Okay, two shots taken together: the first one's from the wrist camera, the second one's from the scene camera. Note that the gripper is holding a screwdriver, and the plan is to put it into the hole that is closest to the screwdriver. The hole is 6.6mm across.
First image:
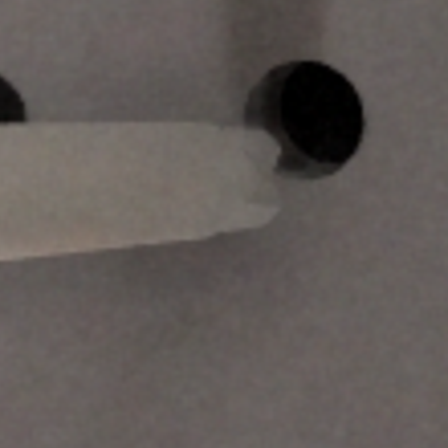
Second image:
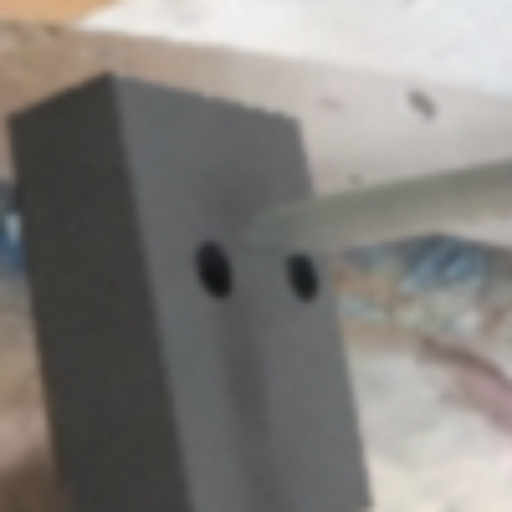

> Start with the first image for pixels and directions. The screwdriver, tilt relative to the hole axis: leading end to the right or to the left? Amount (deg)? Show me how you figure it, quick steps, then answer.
Leading end at x=256, y=176
30 mm back along its center line: x=64, y=187
If it were straight, that would be at x=129, y=234
The difference has a component of 66.8 px to the left
At about 21.38 px/mm, that's 66.8 / 21.38 = 3.1 mm
Its rear end leans asin(3.1 / 30) = 6° that way, so its leading end points to the right
Final answer: Right, 6 degrees

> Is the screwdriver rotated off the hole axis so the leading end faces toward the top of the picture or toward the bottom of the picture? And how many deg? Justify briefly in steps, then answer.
Leading end at x=256, y=176
30 mm back along its center line: x=64, y=187
If it were straight, that would be at x=129, y=234
The difference has a component of 43.4 px toward the top of the picture
At about 21.64 px/mm, that's 43.4 / 21.64 = 2.0 mm
Its rear end leans asin(2.0 / 30) = 4° that way, so its leading end points toward the bottom of the picture
Final answer: Down, 4 degrees

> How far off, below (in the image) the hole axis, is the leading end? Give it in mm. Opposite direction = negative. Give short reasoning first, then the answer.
Leading end at x=256, y=176, hole at x=303, y=120
Gap along the axis ≈ 2.6 mm
Pushed straight in, it lands at x=265, y=172
Its miss has a component of 52.8 px toward the bottom of the picture
Scale that way ≈ 18.32 px/mm
Offset = 52.8 / 18.32 = 2.9 mm
Final answer: 2.9
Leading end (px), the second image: x=240, y=240
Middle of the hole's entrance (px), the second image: x=214, y=270
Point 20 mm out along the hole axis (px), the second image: x=372, y=223
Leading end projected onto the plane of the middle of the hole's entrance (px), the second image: x=220, y=246

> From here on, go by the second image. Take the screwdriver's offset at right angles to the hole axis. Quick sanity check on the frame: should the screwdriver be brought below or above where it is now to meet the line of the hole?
Below

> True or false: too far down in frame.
False
